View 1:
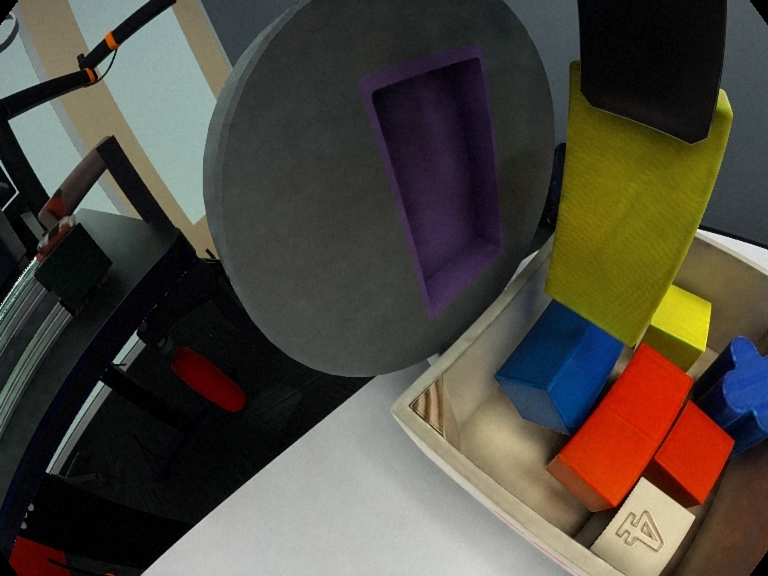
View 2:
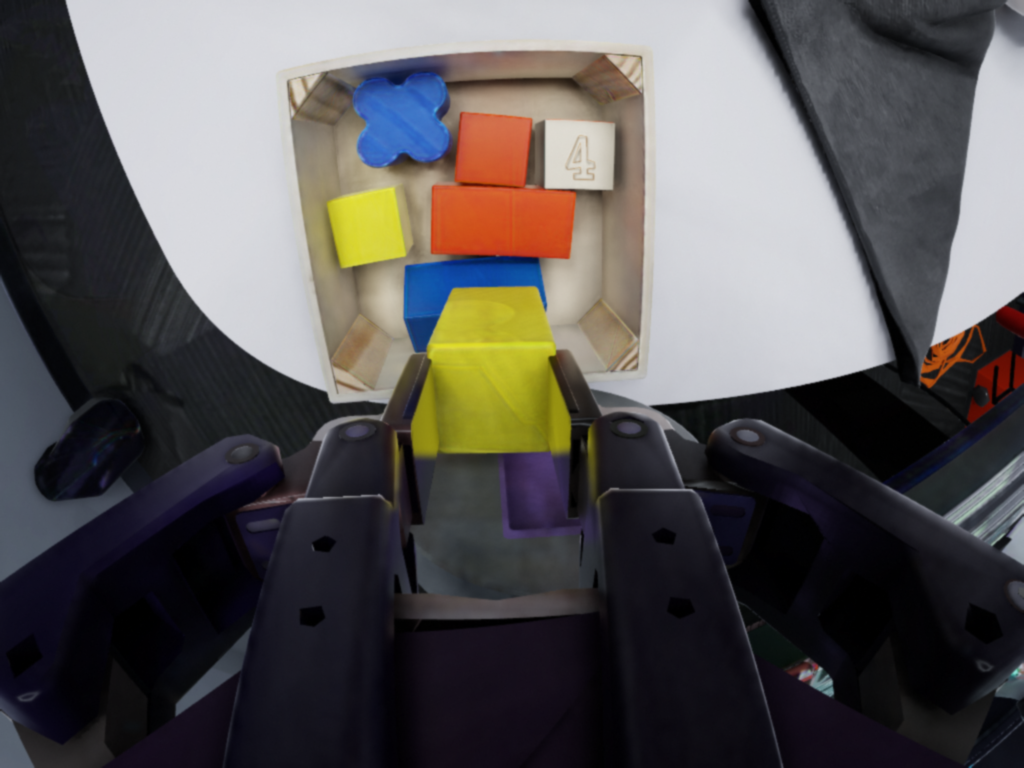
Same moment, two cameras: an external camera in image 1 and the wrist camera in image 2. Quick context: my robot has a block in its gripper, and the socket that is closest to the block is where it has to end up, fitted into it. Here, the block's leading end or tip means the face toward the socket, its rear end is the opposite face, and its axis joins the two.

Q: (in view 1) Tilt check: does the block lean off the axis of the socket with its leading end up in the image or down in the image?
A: Up
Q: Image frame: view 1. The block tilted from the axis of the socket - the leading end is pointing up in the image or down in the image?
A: Up
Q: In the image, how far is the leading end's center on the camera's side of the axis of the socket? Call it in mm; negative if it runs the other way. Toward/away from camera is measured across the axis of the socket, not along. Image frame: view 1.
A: -14.0
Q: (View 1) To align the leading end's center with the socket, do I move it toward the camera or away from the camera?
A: Toward
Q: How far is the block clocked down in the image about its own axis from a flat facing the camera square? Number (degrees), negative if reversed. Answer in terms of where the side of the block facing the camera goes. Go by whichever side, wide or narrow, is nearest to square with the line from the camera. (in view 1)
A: +27
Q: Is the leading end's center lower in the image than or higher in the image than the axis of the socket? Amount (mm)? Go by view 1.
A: 13.5 mm higher
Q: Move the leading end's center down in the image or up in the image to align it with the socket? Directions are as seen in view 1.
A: Down
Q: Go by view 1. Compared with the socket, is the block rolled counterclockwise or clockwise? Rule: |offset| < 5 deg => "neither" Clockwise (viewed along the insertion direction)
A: neither
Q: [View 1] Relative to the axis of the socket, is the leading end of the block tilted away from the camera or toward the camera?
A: Toward
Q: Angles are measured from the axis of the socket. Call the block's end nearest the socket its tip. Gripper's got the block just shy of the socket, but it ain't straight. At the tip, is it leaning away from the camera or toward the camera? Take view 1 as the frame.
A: Toward
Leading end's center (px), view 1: [583, 176]
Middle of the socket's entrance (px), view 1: [456, 191]
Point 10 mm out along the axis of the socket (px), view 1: [488, 202]
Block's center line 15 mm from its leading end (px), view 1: [639, 201]
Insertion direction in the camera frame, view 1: [-0.59, -0.44, 0.67]
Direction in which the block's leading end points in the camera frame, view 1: [-0.61, -0.48, 0.63]
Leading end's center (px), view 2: [495, 402]
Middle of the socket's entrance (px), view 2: [553, 461]
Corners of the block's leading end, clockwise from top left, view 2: [455, 366], [537, 365], [552, 454], [435, 455]
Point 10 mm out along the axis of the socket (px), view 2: [554, 437]
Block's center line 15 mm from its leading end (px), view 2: [494, 355]
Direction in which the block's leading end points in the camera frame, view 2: [0.01, 0.91, 0.41]
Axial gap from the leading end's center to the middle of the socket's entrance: 25.8 mm
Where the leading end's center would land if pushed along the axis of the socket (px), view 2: [497, 470]
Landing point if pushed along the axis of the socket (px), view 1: [498, 152]
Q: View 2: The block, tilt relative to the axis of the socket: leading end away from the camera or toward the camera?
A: Toward
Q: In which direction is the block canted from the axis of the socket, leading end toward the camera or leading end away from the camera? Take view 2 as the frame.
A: Toward
